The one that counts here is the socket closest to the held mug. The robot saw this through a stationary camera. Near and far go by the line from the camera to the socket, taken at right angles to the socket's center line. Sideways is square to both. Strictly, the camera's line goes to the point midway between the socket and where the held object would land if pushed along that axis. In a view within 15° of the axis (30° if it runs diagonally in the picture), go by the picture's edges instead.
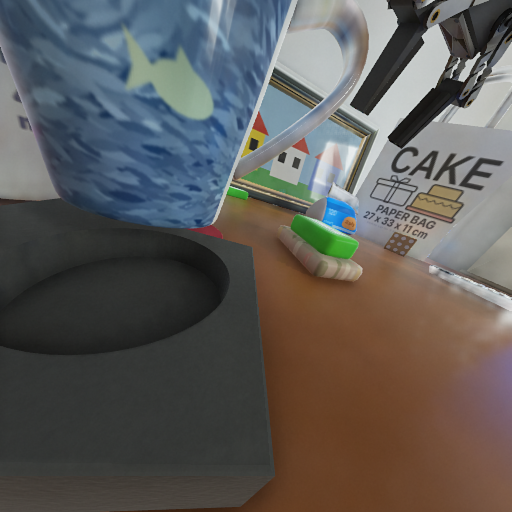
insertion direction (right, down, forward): [-0.30, 0.86, 0.41]

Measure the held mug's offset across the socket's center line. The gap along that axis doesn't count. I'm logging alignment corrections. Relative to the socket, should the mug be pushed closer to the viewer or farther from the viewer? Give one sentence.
It should be pushed closer to the viewer.

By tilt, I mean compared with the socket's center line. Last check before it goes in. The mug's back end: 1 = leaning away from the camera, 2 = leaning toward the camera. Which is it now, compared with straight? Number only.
1

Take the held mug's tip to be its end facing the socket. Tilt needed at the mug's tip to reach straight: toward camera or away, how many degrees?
Away, 4°
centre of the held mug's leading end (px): (153, 208)
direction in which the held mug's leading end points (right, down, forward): [-0.28, 0.89, 0.35]
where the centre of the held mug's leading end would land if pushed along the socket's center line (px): (152, 230)
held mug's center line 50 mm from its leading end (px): (160, 89)
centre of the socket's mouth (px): (140, 264)
